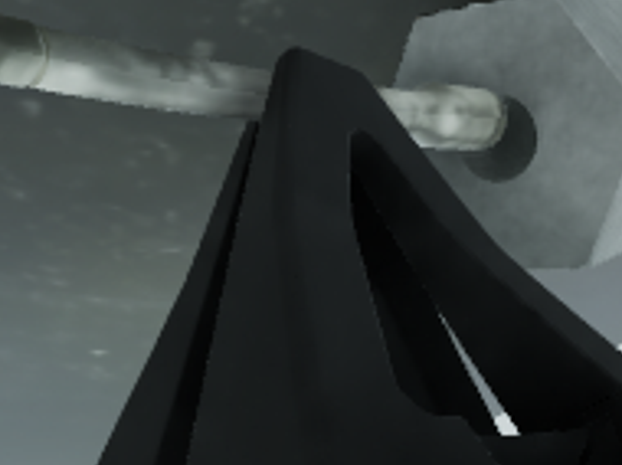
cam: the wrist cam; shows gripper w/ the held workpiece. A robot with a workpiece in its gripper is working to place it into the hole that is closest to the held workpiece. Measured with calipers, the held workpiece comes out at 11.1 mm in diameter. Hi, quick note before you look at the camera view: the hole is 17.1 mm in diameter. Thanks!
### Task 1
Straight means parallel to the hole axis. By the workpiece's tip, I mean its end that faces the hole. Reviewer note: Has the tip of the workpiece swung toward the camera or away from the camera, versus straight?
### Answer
The tip has swung 3° toward the camera.
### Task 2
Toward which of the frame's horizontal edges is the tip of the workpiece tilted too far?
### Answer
Toward the bottom edge
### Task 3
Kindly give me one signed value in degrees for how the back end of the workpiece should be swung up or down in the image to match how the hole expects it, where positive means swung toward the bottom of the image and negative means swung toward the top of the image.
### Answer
+6°
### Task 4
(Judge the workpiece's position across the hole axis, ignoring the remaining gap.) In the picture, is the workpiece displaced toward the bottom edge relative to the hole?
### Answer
No
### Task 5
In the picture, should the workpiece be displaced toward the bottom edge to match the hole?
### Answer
Yes
